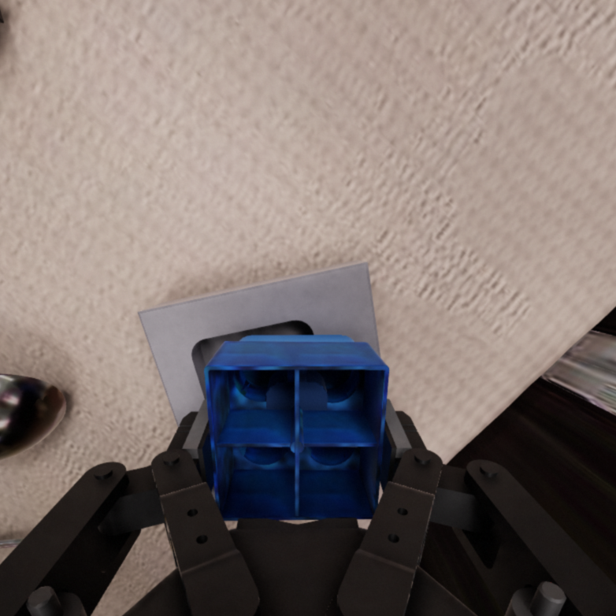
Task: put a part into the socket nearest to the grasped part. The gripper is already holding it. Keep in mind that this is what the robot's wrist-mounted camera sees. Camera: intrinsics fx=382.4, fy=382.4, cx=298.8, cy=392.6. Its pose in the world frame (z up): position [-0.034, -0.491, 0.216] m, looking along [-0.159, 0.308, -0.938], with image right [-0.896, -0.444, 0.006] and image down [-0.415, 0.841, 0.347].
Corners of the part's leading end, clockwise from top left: [233, 335], [358, 334], [352, 448], [240, 449]
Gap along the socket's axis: 1 mm

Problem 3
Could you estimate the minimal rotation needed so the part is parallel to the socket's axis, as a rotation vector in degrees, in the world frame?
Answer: [-1, 0, 0]

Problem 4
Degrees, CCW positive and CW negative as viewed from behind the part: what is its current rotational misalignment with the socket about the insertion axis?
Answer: -11.8°

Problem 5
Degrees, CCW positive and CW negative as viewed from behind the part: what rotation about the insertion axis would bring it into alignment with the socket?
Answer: 11.8°
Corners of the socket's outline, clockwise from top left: [186, 342], [310, 316], [333, 432], [221, 453]
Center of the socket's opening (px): [263, 389]

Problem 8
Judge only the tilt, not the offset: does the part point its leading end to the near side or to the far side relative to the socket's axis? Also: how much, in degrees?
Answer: 0.5° to the far side
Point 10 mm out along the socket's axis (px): [261, 396]
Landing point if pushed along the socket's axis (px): [296, 394]
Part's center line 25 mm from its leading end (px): [296, 414]

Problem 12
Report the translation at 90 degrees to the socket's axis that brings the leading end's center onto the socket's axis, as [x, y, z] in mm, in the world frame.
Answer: [16.1, 5.2, 0.0]
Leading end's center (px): [296, 394]

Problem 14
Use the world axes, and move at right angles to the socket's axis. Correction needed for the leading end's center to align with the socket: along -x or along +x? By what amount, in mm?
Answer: 16 mm +x
